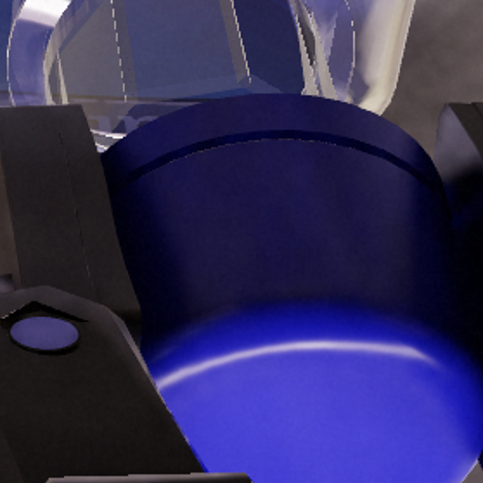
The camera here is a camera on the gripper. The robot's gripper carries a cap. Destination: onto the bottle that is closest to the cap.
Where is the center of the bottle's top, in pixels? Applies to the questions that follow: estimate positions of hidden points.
[205, 201]

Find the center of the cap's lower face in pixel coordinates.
[250, 232]

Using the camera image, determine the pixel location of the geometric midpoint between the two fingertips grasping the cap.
[245, 227]

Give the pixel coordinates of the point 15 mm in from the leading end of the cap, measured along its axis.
[276, 377]

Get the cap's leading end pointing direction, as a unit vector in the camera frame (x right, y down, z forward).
[-0.01, -0.68, 0.73]

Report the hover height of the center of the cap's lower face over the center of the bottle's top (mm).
5.2

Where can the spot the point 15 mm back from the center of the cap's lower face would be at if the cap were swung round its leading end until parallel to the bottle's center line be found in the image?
[275, 353]

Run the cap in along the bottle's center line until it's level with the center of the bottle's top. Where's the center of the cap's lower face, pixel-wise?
[242, 194]

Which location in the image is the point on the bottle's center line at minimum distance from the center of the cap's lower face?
[212, 239]

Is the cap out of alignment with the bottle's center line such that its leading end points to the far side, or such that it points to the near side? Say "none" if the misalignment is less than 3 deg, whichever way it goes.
near side

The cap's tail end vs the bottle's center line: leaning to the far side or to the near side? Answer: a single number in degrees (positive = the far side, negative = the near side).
10
